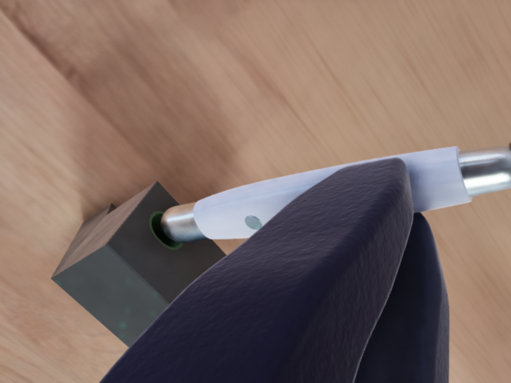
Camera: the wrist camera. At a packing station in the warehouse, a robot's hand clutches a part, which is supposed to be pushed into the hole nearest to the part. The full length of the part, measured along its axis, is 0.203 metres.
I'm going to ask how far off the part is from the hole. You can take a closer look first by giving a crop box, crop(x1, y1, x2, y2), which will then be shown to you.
crop(100, 90, 300, 290)
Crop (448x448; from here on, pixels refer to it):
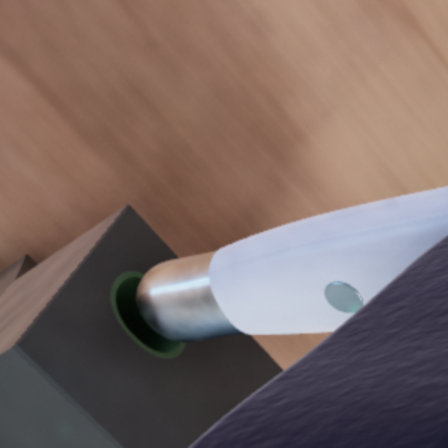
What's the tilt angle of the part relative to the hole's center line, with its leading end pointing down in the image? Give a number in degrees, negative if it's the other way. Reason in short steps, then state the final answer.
Leading end at [147, 307]
30 mm back along its center line: [310, 275]
If it were straight, that would be at [294, 222]
The difference has a component of 54.0 px down in the image
At about 7.61 px/mm, that's 54.0 / 7.61 = 7.1 mm
Its back end leans asin(7.1 / 30) = 14° that way, so its leading end points up in the image
Answer: -14
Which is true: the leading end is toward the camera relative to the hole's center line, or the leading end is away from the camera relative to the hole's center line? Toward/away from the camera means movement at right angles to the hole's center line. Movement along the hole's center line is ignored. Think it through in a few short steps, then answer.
Leading end at [147, 307], hole at [149, 315]
Gap along the axis ≈ 7.6 mm
Pushed straight in, it lands at [115, 326]
Its miss has a component of 35.3 px toward the camera
Scale that way ≈ 4.65 px/mm
Offset = 35.3 / 4.65 = 7.6 mm
Answer: Toward
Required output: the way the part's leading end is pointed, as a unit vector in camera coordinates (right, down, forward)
[-0.82, 0.18, 0.54]
